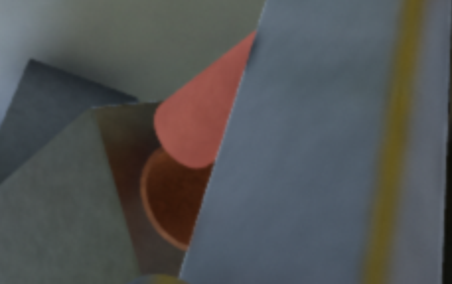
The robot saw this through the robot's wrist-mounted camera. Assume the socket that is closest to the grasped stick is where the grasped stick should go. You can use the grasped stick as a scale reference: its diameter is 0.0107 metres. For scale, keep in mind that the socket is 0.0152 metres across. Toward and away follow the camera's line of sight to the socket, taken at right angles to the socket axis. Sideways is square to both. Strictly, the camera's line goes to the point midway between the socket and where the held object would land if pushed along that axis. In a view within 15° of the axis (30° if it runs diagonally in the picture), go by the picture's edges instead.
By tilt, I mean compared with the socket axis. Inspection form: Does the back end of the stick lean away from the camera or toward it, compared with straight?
The back end leans 14° away from the camera.

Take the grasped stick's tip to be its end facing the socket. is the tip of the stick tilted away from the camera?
no

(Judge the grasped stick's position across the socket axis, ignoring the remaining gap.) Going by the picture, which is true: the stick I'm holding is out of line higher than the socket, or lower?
higher
